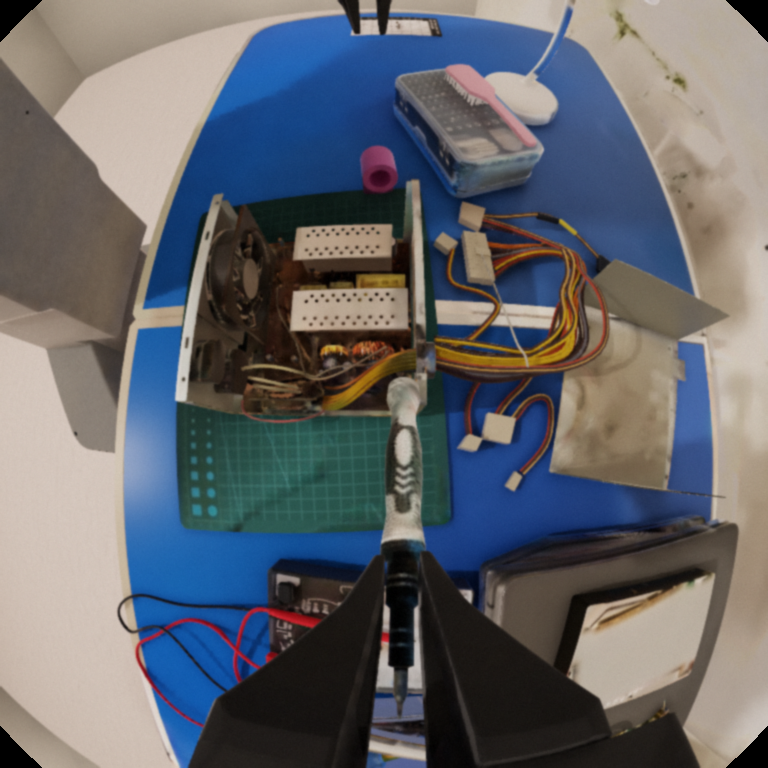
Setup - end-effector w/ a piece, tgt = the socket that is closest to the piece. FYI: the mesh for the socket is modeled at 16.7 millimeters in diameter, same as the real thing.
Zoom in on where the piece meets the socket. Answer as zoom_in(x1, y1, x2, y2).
zoom_in(190, 110, 640, 560)
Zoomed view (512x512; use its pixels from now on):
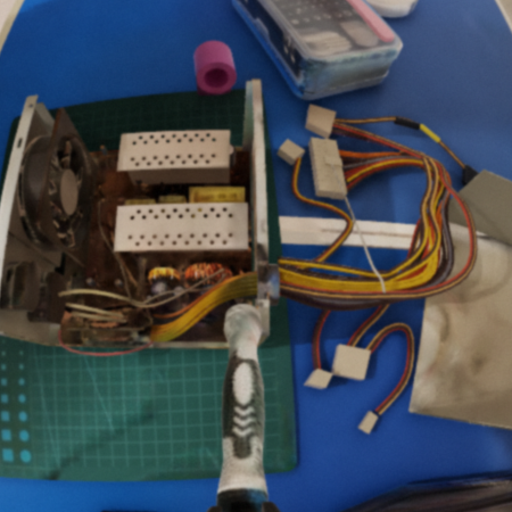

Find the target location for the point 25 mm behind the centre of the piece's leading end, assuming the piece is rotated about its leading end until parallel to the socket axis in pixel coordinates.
(250, 372)

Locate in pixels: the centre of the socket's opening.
(216, 78)

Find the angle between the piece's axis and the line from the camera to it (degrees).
45

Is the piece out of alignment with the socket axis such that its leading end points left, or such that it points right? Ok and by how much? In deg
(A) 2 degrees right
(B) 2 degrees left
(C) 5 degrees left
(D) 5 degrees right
D

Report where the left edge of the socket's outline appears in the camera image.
(204, 80)

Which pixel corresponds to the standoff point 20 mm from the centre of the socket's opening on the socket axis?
(219, 95)

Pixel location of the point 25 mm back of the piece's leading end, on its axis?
(242, 361)

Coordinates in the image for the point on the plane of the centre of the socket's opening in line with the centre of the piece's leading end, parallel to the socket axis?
(210, 76)

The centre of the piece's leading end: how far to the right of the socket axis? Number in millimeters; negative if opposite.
-4.0

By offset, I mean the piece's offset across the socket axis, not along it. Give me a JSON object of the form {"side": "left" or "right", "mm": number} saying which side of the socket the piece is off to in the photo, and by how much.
{"side": "left", "mm": 4.0}

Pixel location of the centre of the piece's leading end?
(243, 315)

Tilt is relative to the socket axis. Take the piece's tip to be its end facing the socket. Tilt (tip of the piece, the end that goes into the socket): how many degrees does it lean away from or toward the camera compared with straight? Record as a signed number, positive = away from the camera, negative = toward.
24°
